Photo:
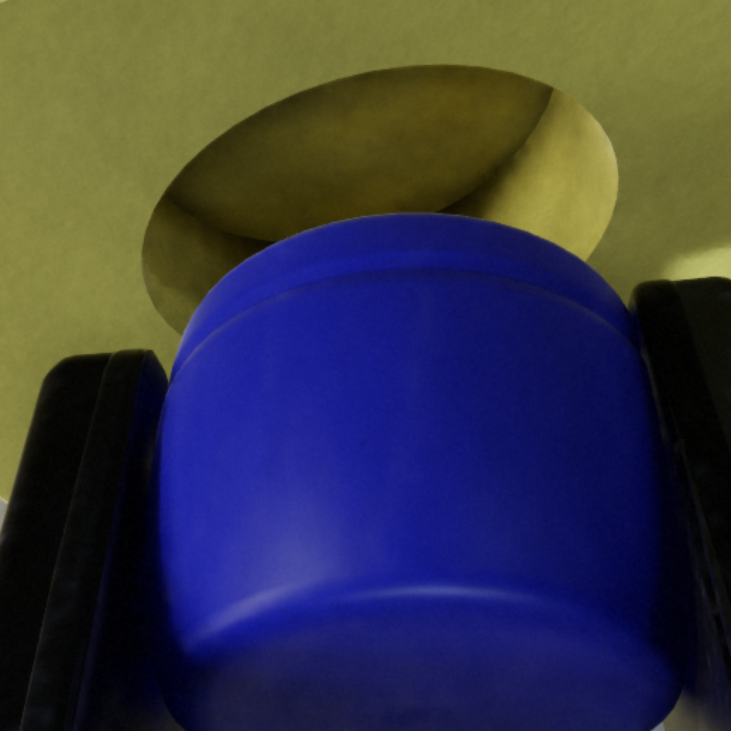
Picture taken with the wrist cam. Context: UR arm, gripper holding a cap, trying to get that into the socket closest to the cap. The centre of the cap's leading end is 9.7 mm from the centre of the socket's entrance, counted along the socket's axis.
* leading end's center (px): (406, 357)
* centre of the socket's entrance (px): (384, 244)
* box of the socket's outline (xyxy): [142, 65, 618, 374]
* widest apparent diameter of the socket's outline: 486 px
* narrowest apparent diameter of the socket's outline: 292 px
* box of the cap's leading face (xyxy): [183, 198, 633, 475]
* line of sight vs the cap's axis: 53°
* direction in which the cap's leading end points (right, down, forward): [0.00, -0.73, 0.68]
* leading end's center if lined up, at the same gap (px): (415, 357)
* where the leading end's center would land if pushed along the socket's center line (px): (376, 243)

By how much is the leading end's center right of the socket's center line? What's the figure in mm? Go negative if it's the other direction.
-0.5

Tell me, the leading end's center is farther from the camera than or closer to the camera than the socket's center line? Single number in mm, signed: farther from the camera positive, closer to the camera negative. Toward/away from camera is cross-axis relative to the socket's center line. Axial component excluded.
-0.3

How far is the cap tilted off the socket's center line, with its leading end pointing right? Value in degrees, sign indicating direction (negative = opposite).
+10

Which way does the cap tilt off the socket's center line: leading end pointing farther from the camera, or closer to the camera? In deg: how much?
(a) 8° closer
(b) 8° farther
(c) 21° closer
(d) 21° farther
b

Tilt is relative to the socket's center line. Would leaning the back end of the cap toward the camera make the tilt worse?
Yes
